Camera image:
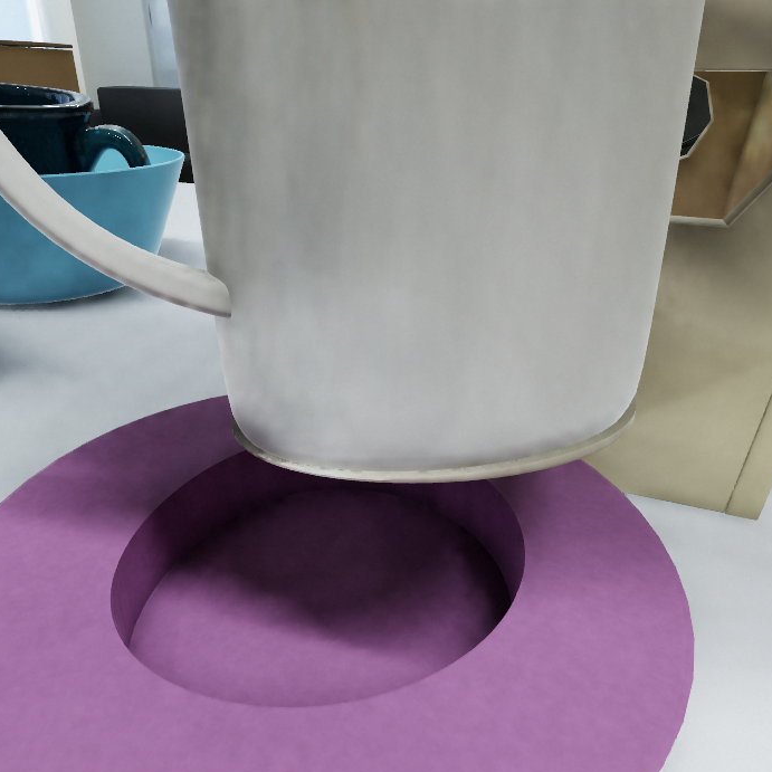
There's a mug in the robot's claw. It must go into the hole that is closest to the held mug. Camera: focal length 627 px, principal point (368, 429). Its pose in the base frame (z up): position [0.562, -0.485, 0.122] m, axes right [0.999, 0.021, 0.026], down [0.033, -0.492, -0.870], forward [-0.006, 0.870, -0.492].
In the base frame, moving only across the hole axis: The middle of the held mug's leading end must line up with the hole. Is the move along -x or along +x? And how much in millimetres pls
20.9 mm -x
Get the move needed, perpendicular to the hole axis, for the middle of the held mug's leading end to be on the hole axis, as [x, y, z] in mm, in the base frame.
[-20.9, -10.2, 0.0]
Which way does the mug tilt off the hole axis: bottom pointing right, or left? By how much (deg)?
3° right
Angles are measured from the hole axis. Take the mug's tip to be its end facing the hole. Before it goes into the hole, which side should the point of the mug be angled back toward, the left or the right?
It should be angled back toward the left.
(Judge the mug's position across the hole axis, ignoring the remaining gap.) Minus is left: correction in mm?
-20.8 mm
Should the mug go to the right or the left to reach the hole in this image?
The left
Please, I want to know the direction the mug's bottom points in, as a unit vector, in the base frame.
[0.05, -0.17, -0.98]
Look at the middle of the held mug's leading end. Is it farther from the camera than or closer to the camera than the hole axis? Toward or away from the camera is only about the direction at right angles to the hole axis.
Farther
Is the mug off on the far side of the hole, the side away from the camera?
Yes
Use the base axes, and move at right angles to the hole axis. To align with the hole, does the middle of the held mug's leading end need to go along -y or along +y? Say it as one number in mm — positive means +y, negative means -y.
-10.2
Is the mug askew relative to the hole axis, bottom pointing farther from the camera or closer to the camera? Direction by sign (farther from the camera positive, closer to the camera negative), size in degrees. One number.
-10
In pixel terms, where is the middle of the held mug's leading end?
(426, 401)
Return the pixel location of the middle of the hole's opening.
(321, 531)
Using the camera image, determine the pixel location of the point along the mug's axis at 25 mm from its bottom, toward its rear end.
(427, 276)
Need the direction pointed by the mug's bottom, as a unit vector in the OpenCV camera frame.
[0.02, 0.94, 0.33]
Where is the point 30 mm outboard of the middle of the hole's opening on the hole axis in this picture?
(319, 405)
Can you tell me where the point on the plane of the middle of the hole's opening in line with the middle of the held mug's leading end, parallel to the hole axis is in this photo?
(418, 506)
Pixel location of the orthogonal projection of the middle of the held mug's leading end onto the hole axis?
(320, 422)
